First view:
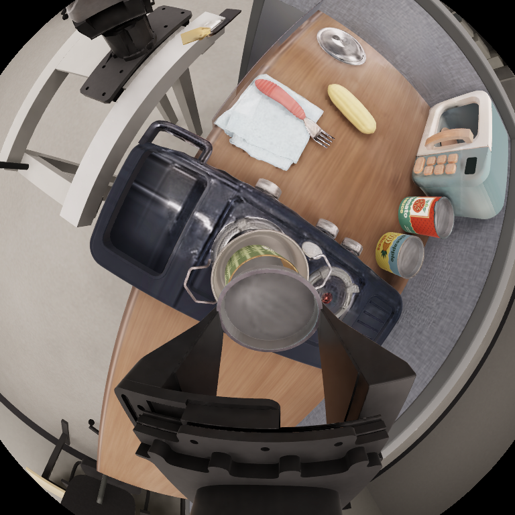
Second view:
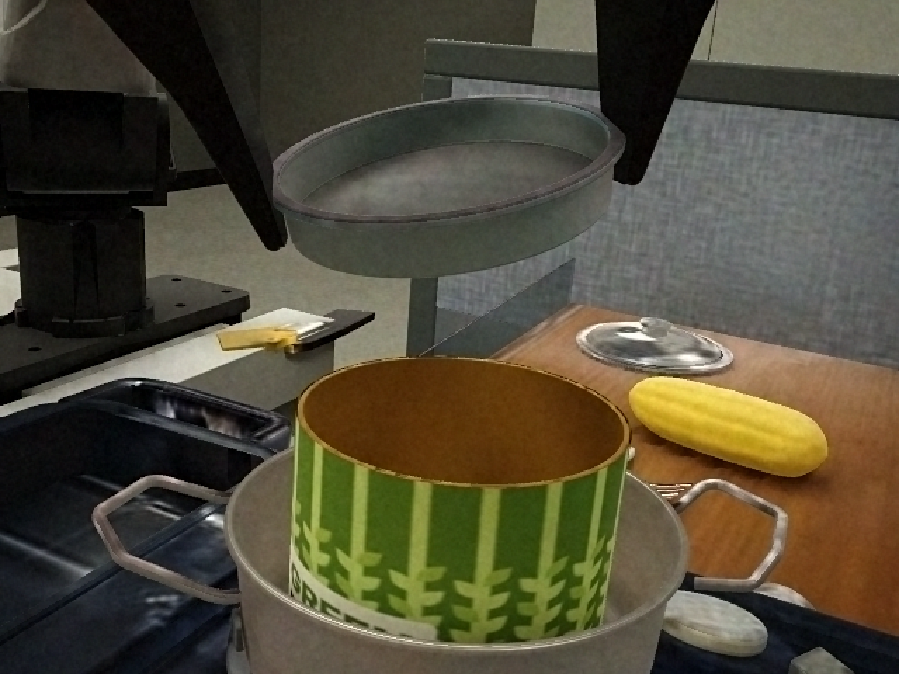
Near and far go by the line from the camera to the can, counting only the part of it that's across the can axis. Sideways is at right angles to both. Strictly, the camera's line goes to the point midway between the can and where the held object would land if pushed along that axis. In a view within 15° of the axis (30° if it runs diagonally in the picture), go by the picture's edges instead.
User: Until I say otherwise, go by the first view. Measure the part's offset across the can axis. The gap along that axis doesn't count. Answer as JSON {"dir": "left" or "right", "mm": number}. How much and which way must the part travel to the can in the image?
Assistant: {"dir": "right", "mm": 2.1}
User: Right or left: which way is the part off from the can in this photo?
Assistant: It's off to the left.
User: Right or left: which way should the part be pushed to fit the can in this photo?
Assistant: It should be pushed to the right.
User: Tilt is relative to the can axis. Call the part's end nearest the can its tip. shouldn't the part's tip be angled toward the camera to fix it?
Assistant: no
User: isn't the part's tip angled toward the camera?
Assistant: yes
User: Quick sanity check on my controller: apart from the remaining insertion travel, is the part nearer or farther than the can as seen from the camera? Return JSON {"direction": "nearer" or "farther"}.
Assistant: {"direction": "nearer"}
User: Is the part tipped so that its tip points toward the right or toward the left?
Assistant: Its tip points toward the right.
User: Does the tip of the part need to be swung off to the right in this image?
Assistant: No.
